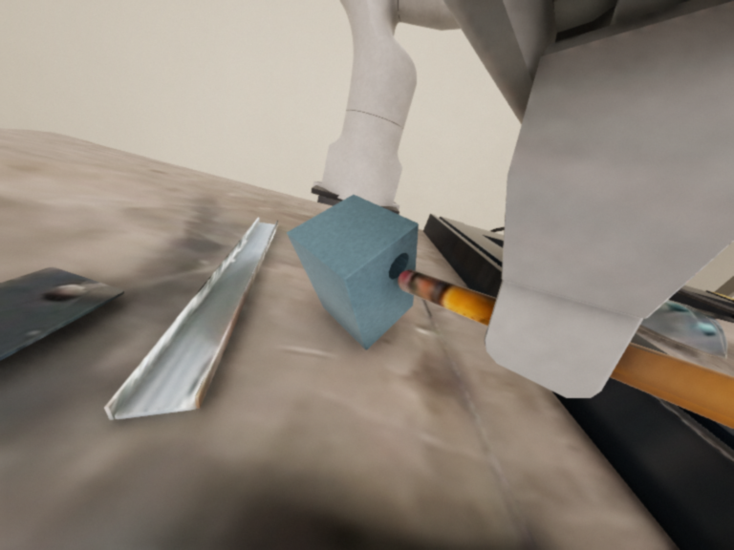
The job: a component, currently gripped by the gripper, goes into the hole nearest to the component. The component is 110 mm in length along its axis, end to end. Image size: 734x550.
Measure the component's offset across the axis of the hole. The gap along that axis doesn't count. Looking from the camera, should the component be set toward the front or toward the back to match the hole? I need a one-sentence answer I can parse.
It should be set toward the front.
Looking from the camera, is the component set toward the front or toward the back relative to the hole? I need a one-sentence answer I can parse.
It is set toward the back.
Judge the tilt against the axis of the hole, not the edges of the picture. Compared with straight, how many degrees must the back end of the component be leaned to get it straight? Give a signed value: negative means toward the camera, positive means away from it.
+7°
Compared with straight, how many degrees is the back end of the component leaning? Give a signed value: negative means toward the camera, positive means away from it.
-7°
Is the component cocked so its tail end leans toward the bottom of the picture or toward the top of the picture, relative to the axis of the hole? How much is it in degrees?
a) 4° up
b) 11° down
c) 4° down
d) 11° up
d
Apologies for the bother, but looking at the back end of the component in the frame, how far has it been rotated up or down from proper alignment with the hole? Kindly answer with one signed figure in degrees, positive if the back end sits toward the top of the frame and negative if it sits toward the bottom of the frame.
+11°
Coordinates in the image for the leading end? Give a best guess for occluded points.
[402, 278]
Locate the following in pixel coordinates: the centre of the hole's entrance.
[399, 266]
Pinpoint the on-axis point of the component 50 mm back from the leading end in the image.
[582, 345]
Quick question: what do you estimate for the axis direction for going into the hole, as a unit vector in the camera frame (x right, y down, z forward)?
[-0.68, -0.49, 0.55]
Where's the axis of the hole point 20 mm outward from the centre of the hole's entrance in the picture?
[445, 295]
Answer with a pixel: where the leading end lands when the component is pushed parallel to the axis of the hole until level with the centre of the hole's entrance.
[396, 274]
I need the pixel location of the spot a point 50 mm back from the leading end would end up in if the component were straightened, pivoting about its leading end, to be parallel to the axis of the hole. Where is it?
[557, 379]
